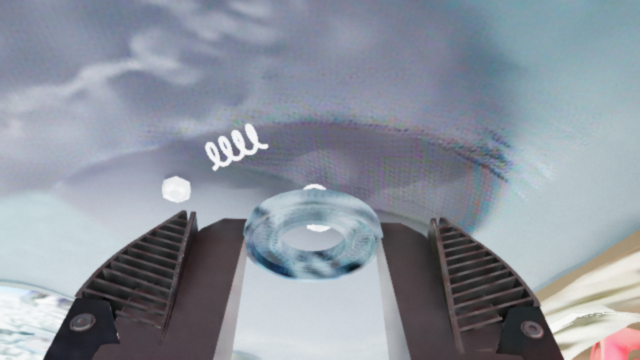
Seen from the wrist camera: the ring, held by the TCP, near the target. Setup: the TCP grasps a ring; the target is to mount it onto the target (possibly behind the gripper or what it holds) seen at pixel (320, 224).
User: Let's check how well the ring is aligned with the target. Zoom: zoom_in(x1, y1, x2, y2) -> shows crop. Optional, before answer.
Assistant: zoom_in(170, 120, 390, 340)
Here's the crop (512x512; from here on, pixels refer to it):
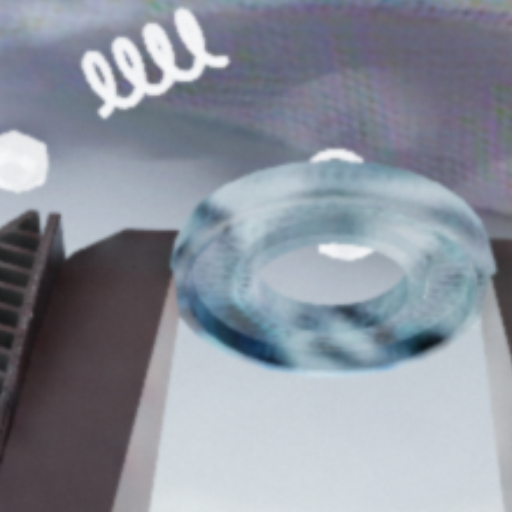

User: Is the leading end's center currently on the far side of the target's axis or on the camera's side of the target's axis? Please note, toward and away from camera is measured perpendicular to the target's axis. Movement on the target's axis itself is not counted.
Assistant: Camera's side

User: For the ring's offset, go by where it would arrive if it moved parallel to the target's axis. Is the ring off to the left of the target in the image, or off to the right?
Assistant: It's off to the left.

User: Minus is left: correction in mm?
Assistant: 2.7 mm

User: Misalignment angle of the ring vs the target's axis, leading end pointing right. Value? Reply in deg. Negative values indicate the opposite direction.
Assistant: 0.6
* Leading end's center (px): (332, 262)
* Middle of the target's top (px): (349, 243)
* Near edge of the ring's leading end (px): (328, 159)
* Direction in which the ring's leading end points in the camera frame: [-0.02, -0.74, 0.67]
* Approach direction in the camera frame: [-0.03, -0.74, 0.67]

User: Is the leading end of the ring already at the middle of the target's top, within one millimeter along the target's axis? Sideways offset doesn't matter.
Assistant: No
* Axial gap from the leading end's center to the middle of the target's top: 4.8 mm
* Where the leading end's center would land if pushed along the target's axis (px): (331, 236)
